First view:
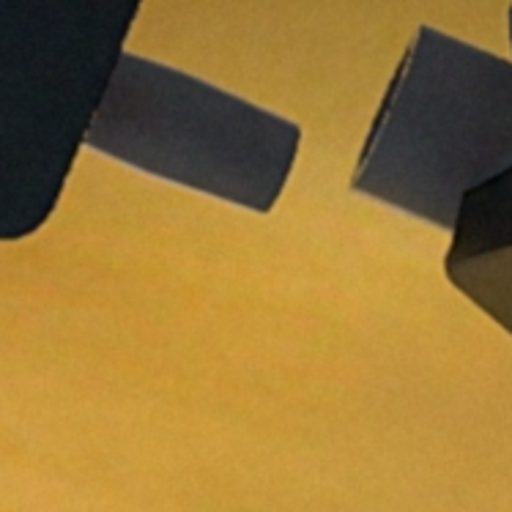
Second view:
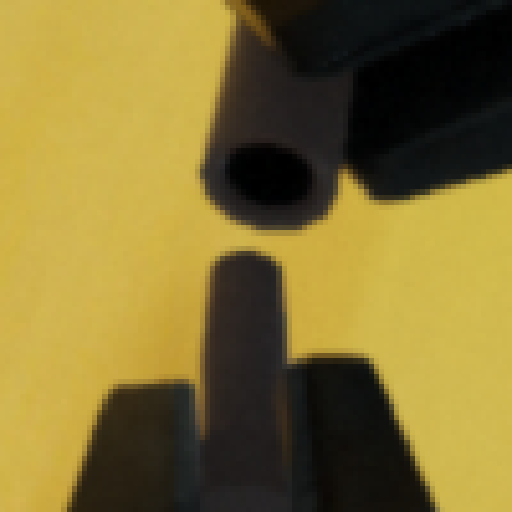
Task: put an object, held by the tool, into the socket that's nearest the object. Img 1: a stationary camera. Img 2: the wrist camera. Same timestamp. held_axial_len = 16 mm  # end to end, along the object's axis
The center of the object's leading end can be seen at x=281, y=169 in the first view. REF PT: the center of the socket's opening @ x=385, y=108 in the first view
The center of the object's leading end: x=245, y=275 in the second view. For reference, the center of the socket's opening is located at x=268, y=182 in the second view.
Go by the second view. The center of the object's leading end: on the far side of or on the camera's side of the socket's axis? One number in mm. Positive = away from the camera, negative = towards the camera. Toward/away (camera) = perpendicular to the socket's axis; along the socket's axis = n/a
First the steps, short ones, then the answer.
The second view: leading end at x=245, y=275, socket at x=268, y=182
The first view: leading end at x=281, y=169, socket at x=385, y=108
Let g be the gap along the axis, d the offset away from the second view's camera, and s the offset to the right in the second view
s ≈ -0.2 mm
In the second view it looks 5.6 mm out along the axis: 0.73 g + 0.68 d = 5.6
In the first view it looks 4.6 mm across the axis (down is positive): 0.99 d + 0.14 s = 4.6
Solving: g = 3.3 mm, d = 4.7 mm
Final answer: 4.7

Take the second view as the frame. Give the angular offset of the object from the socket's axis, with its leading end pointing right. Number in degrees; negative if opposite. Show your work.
Leading end at x=245, y=275
10 mm back along its center line: x=244, y=422
If it were straight, that would be at x=215, y=416
The difference has a component of 29.6 px right
At about 17.98 px/mm, that's 29.6 / 17.98 = 1.6 mm
Its tail end leans asin(1.6 / 10) = 9° that way, so its leading end points left
Final answer: -9
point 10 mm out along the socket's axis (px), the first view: x=188, y=22
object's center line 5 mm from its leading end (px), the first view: x=183, y=130
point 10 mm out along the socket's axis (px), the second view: x=240, y=314
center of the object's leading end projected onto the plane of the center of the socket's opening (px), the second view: x=254, y=234
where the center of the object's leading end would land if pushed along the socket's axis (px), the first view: x=345, y=198
